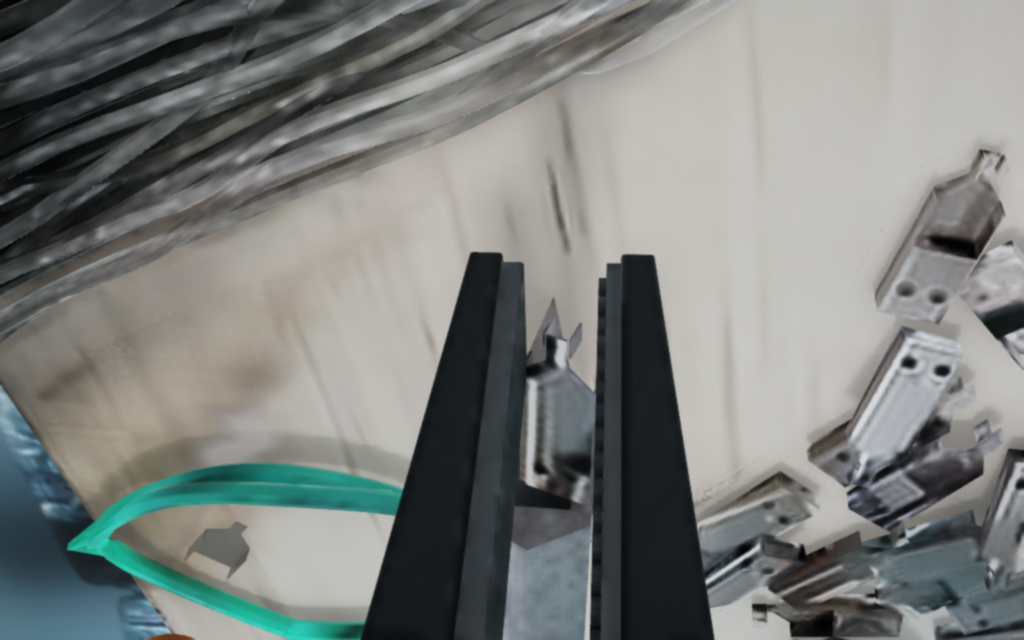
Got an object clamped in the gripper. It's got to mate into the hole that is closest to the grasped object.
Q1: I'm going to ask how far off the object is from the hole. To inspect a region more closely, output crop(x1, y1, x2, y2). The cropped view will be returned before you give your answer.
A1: crop(440, 270, 730, 560)
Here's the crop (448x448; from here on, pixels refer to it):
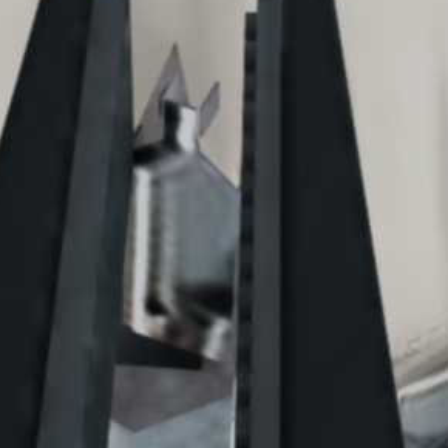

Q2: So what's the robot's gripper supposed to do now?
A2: Turn the object 19 degrees counterclockwise, as seen from its rear end. Shift the object 4.3 mm left. Then slide it straight in.

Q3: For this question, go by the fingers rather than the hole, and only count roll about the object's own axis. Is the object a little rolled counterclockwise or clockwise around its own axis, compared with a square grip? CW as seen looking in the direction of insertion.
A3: clockwise

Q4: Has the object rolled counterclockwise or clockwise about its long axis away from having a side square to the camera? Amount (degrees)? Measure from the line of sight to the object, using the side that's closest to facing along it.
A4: clockwise, 22 degrees
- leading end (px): [184, 331]
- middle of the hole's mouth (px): [143, 346]
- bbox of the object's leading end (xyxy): [123, 298, 246, 366]
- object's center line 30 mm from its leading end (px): [188, 128]
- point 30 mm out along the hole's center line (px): [143, 148]
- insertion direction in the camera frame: [0.01, 0.73, 0.69]
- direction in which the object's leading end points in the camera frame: [0.02, 0.73, 0.68]

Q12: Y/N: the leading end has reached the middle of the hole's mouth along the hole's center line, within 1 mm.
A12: no
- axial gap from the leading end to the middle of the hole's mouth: 2.8 mm
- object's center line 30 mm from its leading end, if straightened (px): [190, 129]
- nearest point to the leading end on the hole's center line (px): [143, 330]
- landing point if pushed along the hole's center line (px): [184, 347]
